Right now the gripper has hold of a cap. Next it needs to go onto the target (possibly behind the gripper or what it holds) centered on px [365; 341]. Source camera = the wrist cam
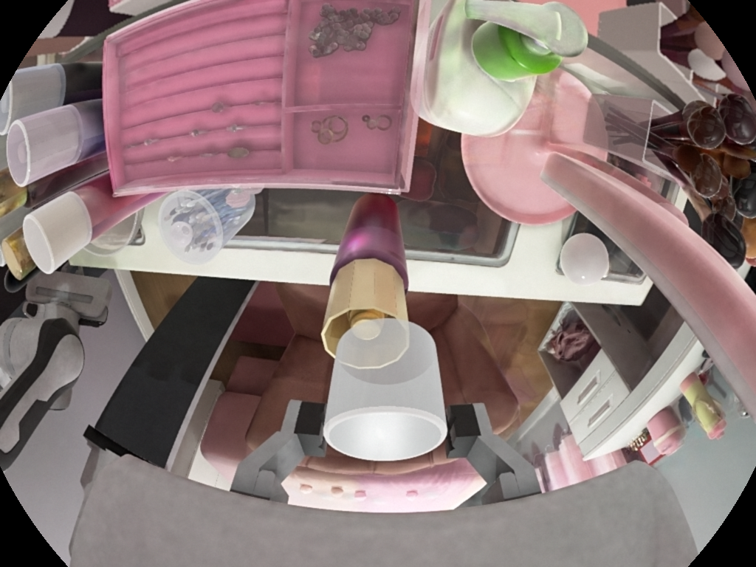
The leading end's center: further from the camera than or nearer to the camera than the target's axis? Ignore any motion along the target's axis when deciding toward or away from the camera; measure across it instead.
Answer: Further
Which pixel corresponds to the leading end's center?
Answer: (386, 355)
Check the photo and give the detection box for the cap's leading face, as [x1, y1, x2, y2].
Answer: [336, 317, 435, 384]
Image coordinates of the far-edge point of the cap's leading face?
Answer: (385, 384)
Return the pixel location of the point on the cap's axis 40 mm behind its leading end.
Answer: (386, 427)
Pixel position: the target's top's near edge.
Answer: (364, 305)
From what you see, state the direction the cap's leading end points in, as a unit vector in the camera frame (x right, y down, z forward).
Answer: [0.02, -0.56, 0.83]
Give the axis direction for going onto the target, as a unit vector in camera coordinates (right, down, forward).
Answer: [0.00, -0.55, 0.83]
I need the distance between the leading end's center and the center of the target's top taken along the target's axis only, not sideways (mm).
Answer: 3.1 mm
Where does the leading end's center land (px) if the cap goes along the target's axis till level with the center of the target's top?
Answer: (386, 350)
